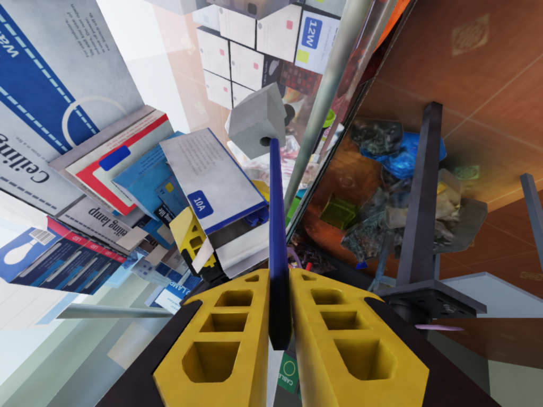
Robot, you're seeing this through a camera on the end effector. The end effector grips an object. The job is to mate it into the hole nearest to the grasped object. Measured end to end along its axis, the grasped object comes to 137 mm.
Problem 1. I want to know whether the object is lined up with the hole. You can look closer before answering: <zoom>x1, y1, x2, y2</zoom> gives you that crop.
<zoom>220, 100, 320, 200</zoom>
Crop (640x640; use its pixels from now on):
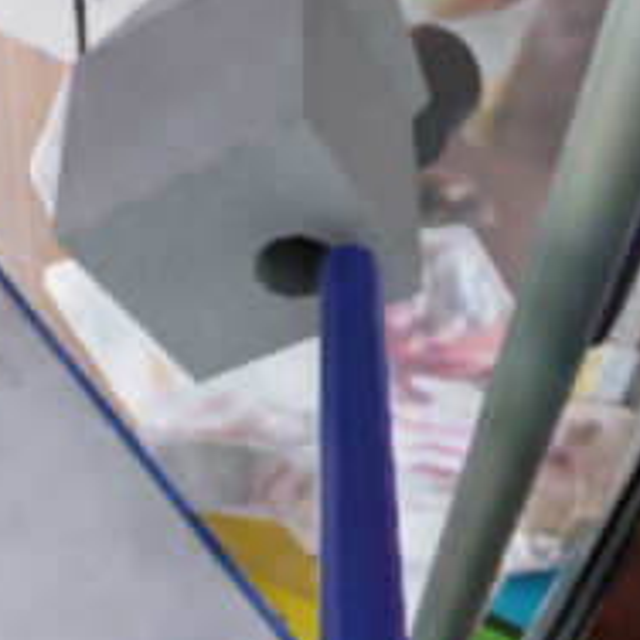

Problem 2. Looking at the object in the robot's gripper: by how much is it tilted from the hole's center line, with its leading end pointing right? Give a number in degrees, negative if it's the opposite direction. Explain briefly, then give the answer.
Leading end at (350, 270)
50 mm back along its center line: (359, 564)
If it were straight, that would be at (360, 605)
The difference has a component of 2.5 px left
At about 9.32 px/mm, that's 2.5 / 9.32 = 0.3 mm
Its back end leans asin(0.3 / 50) = 0° that way
Answer: 0

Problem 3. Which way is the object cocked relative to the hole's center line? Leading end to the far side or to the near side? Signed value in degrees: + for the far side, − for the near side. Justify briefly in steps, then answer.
If it were straight, the object would be seen about 45° from end-on
It's seen about 36° from end-on
Its back end leans 45 - 36 = 9° to the near side, so its leading end points to the far side
Answer: 9

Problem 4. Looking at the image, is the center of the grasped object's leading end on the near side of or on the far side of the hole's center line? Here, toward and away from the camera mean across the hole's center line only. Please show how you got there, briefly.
Leading end at (350, 270), hole at (296, 267)
Gap along the axis ≈ 4.4 mm
Pushed straight in, it lands at (349, 245)
Its miss has a component of 21.1 px to the near side
Scale that way ≈ 5.75 px/mm
Offset = 21.1 / 5.75 = 3.7 mm
Answer: near side

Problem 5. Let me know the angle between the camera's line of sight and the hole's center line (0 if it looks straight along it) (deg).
44°

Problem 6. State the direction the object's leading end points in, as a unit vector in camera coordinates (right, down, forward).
[-0.01, -0.80, 0.60]
